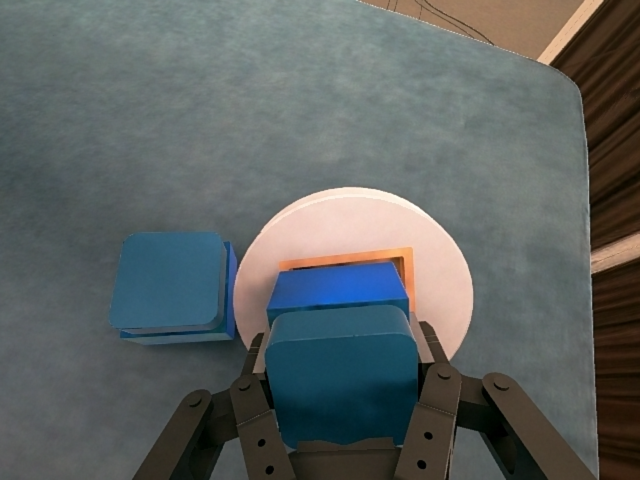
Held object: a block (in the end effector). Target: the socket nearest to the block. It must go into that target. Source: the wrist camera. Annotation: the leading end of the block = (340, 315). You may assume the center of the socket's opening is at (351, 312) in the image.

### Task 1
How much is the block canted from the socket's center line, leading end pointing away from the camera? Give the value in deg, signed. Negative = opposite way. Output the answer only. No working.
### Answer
-1
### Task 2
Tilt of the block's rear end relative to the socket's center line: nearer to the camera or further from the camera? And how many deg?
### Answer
Further, 1°
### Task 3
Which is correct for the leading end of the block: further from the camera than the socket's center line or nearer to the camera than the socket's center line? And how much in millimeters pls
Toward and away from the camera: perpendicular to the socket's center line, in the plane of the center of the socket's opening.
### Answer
Further, 0.4 mm
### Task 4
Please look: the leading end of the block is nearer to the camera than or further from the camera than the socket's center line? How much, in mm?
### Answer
Further, 0.4 mm
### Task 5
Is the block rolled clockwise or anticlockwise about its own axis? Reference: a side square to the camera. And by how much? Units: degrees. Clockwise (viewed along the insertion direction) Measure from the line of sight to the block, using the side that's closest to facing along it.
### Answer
Anticlockwise, 3°
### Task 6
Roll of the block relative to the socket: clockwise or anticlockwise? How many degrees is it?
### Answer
Clockwise, 1°
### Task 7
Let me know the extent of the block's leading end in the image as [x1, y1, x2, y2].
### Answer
[278, 261, 396, 362]
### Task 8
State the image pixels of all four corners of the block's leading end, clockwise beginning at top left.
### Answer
(278, 271), (393, 261), (396, 355), (294, 362)
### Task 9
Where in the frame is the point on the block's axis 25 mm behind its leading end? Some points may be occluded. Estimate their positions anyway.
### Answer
(341, 344)
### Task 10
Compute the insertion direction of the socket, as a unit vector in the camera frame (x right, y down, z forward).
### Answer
[0.04, -0.33, 0.94]
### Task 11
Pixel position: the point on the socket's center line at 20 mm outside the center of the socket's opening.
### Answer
(353, 333)
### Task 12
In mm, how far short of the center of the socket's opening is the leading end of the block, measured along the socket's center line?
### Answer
1.8 mm
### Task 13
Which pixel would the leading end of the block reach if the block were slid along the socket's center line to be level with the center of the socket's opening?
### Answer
(340, 313)
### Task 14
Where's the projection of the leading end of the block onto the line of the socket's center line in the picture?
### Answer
(351, 314)
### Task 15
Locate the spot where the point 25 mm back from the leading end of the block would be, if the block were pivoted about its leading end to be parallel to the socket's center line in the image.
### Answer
(341, 343)
